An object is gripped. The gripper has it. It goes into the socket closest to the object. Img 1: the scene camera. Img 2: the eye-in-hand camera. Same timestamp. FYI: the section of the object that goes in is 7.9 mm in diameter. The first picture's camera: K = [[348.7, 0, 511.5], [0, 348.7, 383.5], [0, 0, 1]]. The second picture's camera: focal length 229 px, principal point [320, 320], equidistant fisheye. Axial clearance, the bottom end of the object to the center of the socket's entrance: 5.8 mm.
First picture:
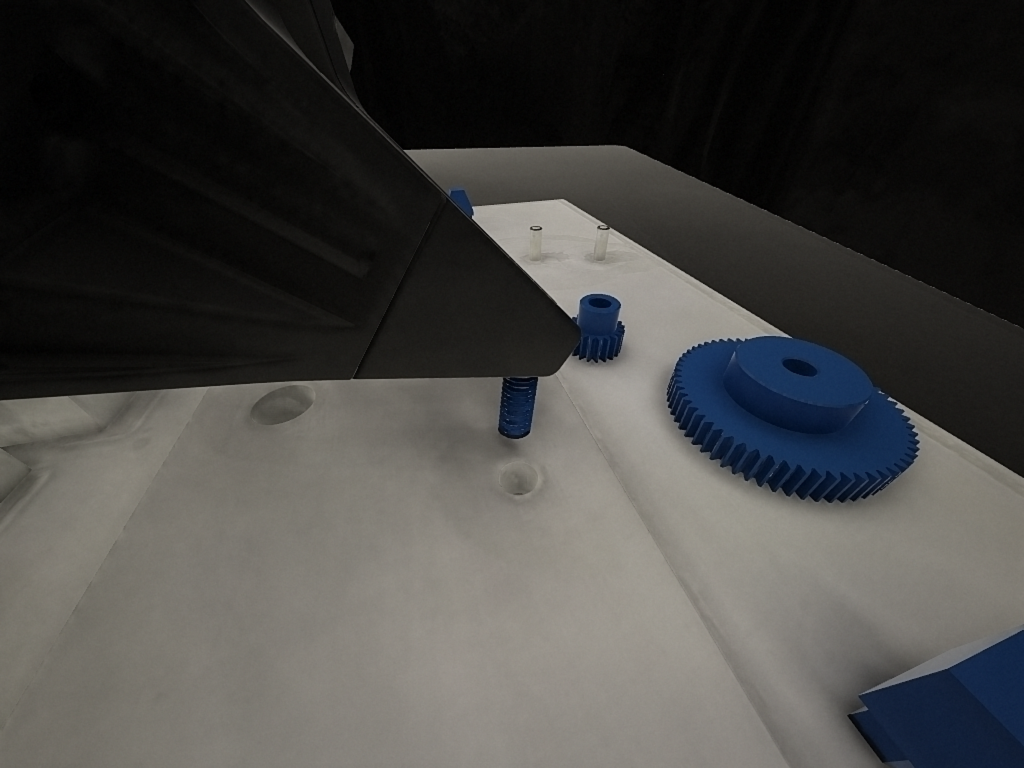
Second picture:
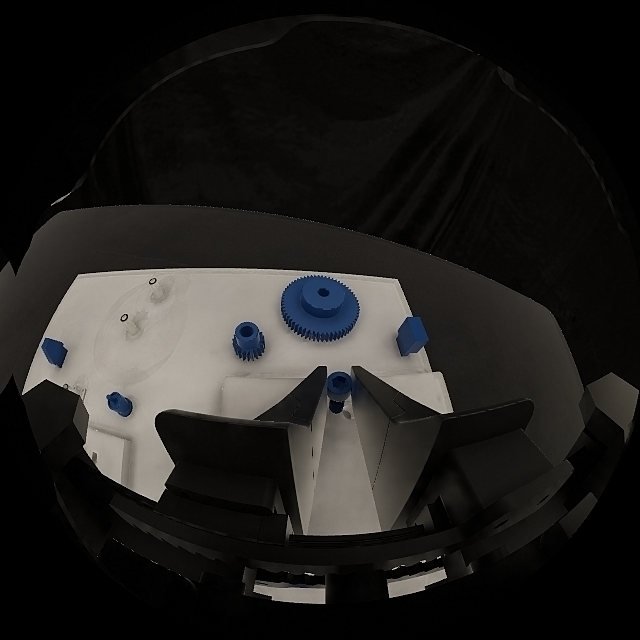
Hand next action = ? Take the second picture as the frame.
Swing the object's back end 9° to the right and 8° toward the bottom of the picture, pivoting on its leading end. Move the object 9.7 mm to the right and 1.0 mm toward the bottom of the picture. Then push it straight in.
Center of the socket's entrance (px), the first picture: [518, 477]
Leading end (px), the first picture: [514, 429]
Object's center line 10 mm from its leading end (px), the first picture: [518, 394]
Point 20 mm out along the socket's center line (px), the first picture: [518, 416]
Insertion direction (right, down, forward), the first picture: [0.01, 0.76, 0.64]
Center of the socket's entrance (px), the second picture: [350, 411]
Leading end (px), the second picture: [336, 407]
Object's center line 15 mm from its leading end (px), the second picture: [337, 395]
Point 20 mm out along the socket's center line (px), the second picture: [361, 401]
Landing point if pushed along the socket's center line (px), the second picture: [333, 409]
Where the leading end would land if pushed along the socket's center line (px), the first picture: [514, 444]

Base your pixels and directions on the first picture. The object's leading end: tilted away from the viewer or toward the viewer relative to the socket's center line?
Toward

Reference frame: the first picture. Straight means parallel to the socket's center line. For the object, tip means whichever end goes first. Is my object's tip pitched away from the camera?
No.

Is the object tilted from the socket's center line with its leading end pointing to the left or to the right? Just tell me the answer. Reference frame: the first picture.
Left

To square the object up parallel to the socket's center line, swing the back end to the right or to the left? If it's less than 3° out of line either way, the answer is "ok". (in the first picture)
Left
